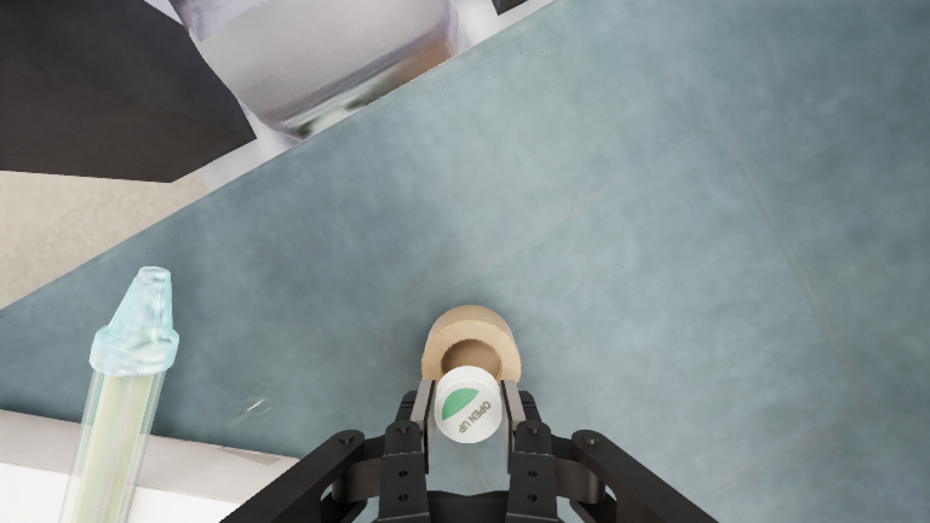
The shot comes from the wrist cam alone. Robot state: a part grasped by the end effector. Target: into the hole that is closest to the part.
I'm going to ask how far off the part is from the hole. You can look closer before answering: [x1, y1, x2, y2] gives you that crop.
[380, 300, 530, 450]
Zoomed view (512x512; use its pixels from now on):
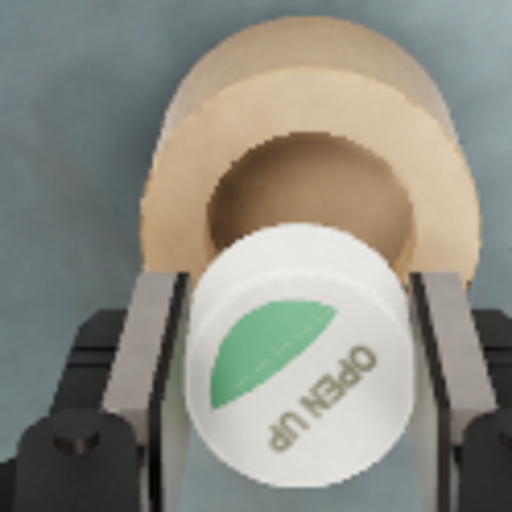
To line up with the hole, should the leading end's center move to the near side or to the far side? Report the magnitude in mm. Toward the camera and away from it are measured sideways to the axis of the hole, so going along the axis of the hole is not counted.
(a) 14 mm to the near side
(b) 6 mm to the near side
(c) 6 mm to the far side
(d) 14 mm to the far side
b
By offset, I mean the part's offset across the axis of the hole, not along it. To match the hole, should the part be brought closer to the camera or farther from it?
Closer
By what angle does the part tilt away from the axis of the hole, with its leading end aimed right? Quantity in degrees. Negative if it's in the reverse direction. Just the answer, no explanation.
-0.7
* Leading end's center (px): [299, 330]
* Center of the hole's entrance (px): [309, 234]
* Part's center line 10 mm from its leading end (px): [300, 367]
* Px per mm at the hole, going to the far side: 6.3
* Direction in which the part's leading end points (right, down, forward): [-0.01, -0.14, 0.99]
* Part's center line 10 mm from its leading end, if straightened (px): [299, 366]
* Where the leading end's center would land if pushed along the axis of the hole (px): [298, 273]
